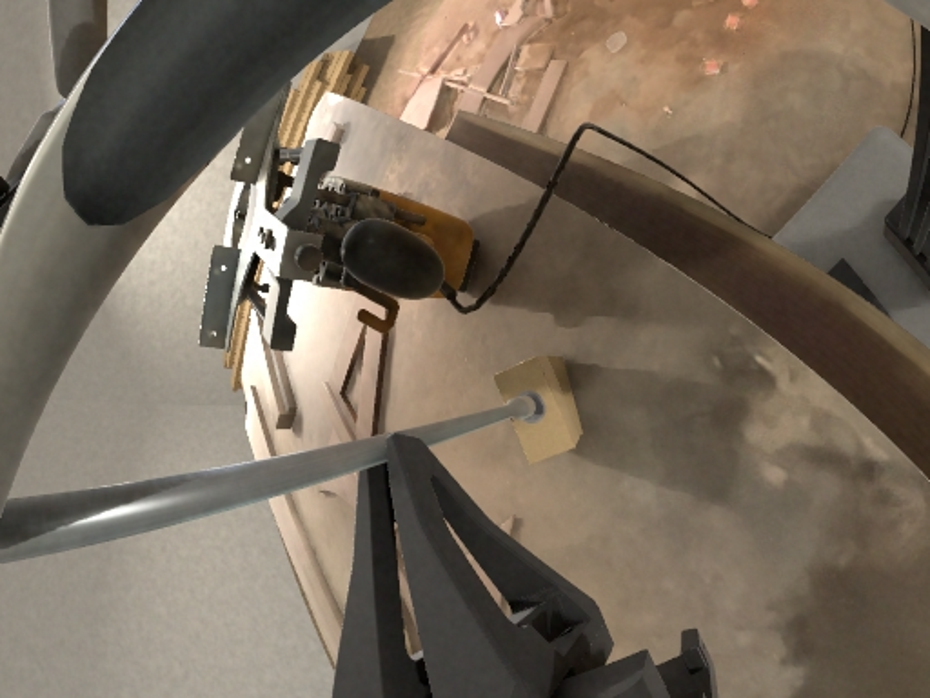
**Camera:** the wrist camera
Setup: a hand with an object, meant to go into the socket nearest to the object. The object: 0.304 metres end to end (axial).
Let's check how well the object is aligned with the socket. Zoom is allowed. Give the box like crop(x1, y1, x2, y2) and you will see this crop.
crop(440, 330, 630, 520)
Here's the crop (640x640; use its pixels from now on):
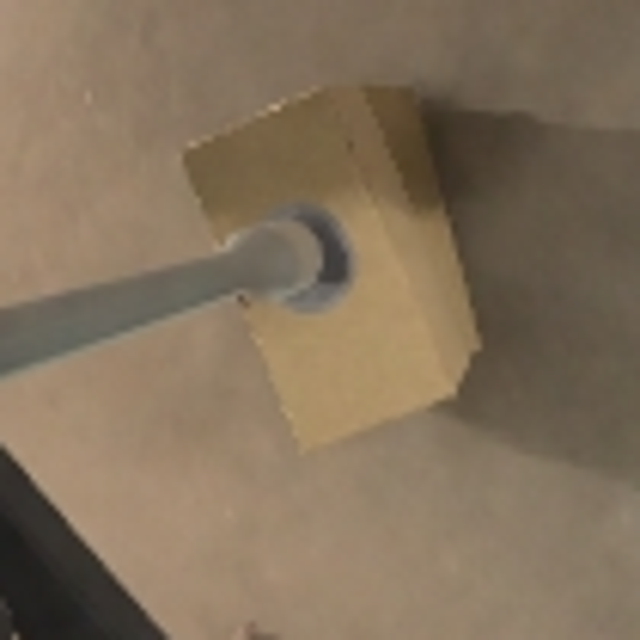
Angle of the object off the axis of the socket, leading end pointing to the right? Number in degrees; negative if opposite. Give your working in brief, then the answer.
Leading end at x=290, y=255
50 mm back along its center line: x=228, y=266
If it were straight, that would be at x=236, y=286
The difference has a component of 8.8 px to the left
At about 5.57 px/mm, that's 8.8 / 5.57 = 1.6 mm
Its tail end leans asin(1.6 / 50) = 2° that way, so its leading end points to the right
Answer: 2
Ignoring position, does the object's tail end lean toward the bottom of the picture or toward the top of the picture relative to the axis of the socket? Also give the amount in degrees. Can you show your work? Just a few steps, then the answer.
Leading end at x=290, y=255
50 mm back along its center line: x=228, y=266
If it were straight, that would be at x=236, y=286
The difference has a component of 19.3 px toward the top of the picture
At about 5.71 px/mm, that's 19.3 / 5.71 = 3.4 mm
Its tail end leans asin(3.4 / 50) = 4° that way, so its leading end points toward the bottom of the picture
Answer: 4 degrees up
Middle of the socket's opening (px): x=304, y=258
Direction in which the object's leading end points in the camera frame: [0.35, 0.08, 0.93]
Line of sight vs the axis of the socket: 12 degrees
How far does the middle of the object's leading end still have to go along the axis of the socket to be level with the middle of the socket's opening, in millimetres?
Hard to tell from nearly end-on: about 0 to 34 mm. A look from the side would help.
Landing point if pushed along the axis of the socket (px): x=307, y=245
